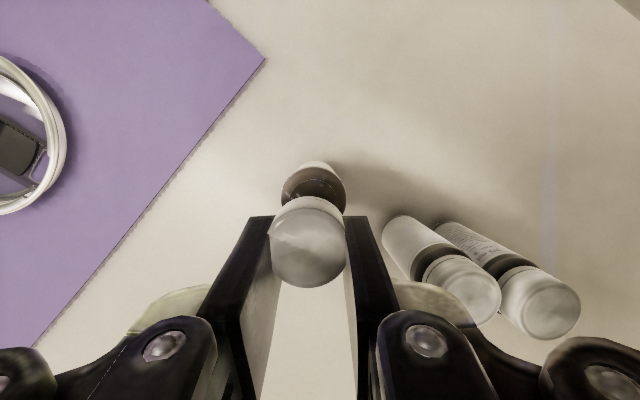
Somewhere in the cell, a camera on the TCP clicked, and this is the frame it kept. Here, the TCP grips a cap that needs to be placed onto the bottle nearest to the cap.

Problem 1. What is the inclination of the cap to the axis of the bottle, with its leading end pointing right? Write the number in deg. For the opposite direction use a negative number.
0.7
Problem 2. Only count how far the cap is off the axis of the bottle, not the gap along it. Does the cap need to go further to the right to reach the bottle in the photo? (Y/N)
Y
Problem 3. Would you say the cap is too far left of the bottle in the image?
Yes
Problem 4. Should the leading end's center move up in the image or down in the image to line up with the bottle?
Up
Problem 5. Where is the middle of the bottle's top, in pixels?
(313, 205)
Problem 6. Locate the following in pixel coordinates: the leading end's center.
(309, 232)
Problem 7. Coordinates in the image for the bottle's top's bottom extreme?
(313, 228)
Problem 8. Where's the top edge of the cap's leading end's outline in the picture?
(309, 195)
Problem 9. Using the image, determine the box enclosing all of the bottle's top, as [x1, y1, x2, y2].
[289, 180, 337, 228]
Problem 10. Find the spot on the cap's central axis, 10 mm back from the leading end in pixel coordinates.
(307, 245)
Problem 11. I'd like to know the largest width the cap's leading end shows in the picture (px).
74
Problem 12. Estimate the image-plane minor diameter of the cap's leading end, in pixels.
70
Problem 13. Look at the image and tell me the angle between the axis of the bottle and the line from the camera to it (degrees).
10.9
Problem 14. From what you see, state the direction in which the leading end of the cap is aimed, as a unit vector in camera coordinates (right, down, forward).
[0.01, -0.22, 0.98]
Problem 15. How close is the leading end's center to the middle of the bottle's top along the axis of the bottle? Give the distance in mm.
Hard to tell when looking along the axis: about 5 to 16 mm. A look from the side would settle it.
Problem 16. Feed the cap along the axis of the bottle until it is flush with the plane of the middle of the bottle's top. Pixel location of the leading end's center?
(310, 221)
